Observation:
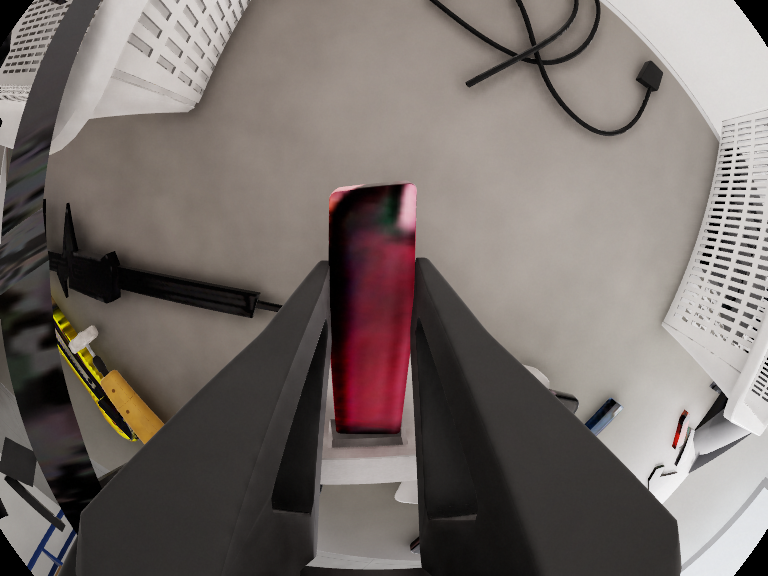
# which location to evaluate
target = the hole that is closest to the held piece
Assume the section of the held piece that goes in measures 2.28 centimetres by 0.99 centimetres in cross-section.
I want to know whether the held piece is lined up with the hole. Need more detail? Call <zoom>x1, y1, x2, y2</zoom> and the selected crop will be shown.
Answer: <zoom>250, 170, 540, 460</zoom>
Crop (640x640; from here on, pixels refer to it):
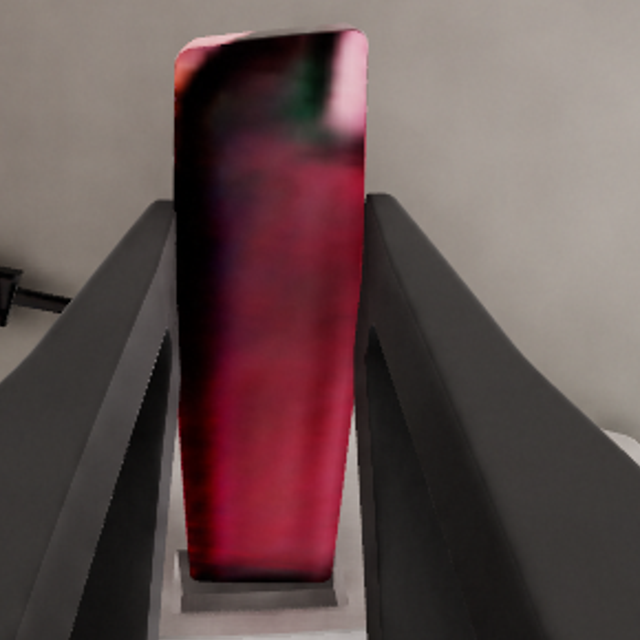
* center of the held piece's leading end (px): [260, 563]
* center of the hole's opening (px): [258, 578]
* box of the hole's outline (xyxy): [170, 543, 349, 612]
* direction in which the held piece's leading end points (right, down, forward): [-0.03, 0.92, 0.40]
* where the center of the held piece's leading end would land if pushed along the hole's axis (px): [261, 577]

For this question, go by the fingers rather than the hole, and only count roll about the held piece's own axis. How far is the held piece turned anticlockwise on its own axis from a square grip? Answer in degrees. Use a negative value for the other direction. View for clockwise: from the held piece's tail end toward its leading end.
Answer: 0

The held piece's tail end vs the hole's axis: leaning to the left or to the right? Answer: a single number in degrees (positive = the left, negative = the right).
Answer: -1

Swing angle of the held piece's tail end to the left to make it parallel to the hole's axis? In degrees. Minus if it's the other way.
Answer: 1

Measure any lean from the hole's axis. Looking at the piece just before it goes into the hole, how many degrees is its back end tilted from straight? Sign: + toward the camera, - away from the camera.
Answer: +6°

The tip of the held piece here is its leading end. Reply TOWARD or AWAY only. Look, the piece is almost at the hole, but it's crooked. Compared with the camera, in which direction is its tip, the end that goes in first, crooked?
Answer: AWAY

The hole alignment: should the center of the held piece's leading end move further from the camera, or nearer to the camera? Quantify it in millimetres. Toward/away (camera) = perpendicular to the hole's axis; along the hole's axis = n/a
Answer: nearer, 0.2 mm
